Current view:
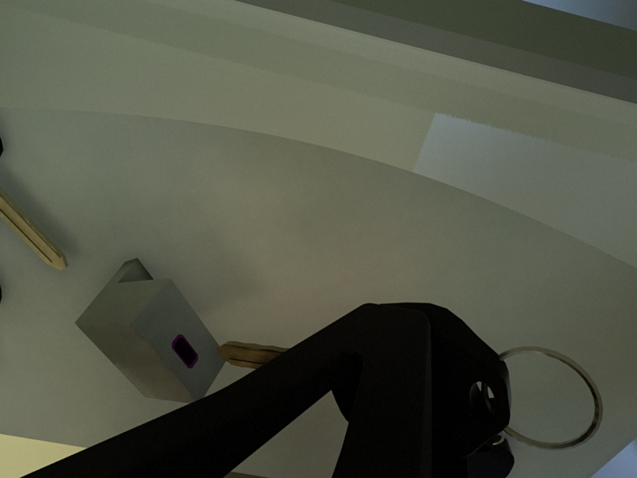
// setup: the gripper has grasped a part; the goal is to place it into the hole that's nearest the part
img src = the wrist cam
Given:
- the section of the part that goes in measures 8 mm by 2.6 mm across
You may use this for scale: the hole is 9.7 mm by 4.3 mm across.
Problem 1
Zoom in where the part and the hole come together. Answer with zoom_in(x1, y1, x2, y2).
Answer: zoom_in(140, 250, 320, 430)
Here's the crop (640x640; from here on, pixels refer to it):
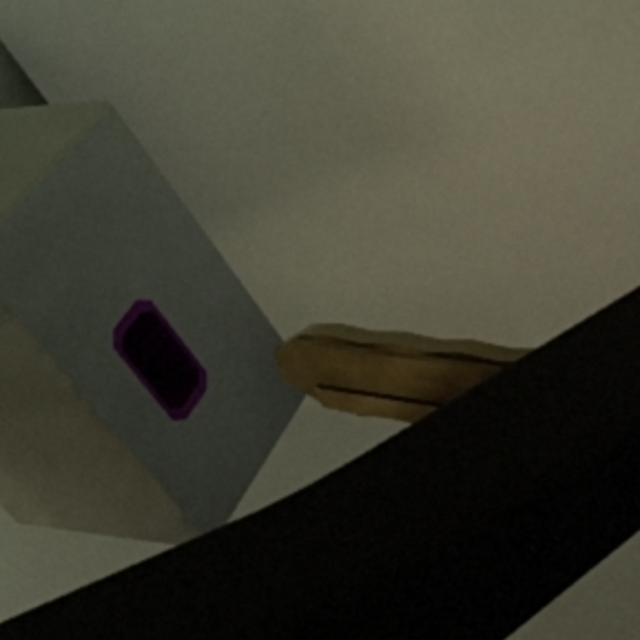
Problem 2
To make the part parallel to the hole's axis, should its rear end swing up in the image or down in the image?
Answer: up
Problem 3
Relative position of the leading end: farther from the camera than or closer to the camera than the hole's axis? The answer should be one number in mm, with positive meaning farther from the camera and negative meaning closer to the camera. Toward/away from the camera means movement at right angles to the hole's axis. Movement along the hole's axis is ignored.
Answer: +0.1
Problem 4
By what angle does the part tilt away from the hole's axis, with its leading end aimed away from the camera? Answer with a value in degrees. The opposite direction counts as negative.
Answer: +1
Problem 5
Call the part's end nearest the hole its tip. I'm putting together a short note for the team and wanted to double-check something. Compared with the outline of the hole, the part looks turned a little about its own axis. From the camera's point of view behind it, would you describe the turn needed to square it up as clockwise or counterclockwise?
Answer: Counterclockwise
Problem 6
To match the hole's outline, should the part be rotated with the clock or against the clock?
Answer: against
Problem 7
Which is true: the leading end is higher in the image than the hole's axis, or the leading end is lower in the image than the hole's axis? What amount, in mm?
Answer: higher, 0.4 mm
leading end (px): (284, 360)
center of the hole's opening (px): (161, 360)
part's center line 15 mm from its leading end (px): (422, 381)
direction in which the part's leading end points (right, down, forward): [-0.85, 0.05, 0.52]
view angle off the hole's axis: 42 deg
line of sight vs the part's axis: 45 deg
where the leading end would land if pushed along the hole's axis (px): (163, 355)
